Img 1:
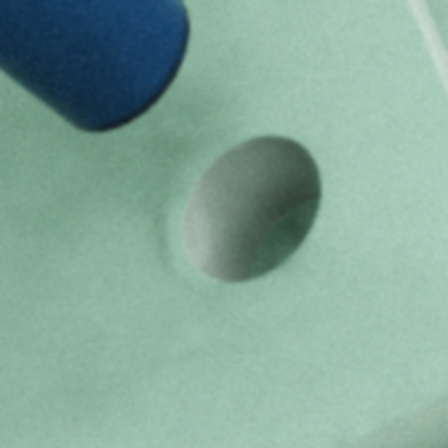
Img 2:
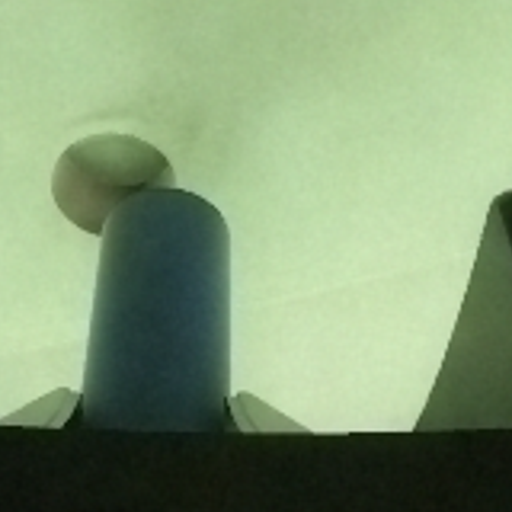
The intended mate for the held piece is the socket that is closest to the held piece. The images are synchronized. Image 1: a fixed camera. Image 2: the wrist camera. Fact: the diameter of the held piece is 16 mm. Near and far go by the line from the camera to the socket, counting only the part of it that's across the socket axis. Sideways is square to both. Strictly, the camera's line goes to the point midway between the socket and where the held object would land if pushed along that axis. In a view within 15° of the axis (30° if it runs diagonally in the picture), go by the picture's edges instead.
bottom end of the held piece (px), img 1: (123, 59)
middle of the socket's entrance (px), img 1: (249, 207)
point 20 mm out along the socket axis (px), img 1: (129, 101)
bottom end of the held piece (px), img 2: (166, 239)
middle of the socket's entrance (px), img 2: (113, 186)
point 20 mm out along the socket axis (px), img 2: (102, 271)
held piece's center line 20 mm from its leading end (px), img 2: (160, 334)
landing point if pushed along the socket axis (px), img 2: (170, 167)
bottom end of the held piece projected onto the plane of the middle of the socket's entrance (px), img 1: (223, 152)

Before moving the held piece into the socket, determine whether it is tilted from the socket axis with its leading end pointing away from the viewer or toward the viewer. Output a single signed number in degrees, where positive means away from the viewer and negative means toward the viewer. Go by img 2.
1

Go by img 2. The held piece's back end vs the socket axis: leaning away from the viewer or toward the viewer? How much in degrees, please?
1° toward

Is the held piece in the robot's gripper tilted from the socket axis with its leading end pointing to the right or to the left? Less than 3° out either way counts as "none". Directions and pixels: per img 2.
none

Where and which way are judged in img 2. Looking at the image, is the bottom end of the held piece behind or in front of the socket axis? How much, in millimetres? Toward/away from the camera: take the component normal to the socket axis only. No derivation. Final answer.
3.9 mm in front
